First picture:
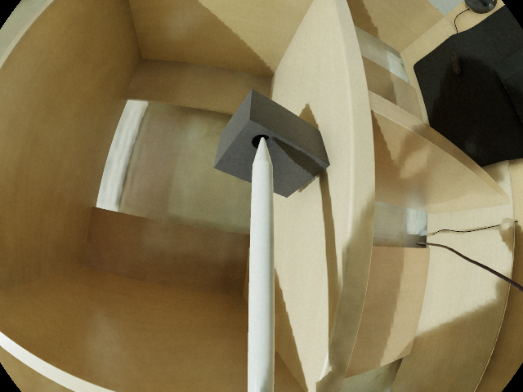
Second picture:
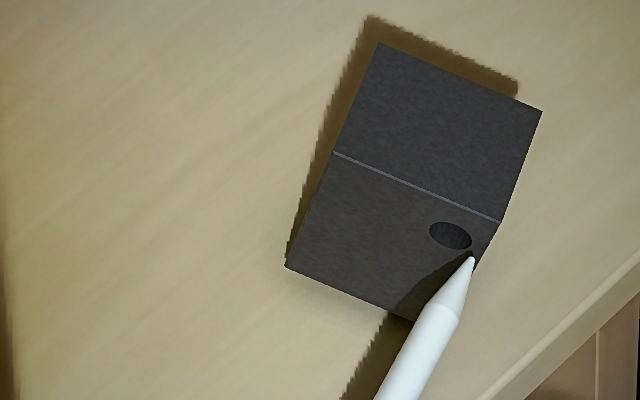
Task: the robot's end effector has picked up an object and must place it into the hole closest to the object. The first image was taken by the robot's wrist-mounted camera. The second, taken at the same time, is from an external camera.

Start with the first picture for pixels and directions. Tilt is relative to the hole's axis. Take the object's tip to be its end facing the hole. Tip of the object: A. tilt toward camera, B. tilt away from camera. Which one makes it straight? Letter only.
B

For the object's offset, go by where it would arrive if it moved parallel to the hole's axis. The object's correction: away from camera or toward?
Away from the camera.

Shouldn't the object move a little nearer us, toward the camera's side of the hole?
No
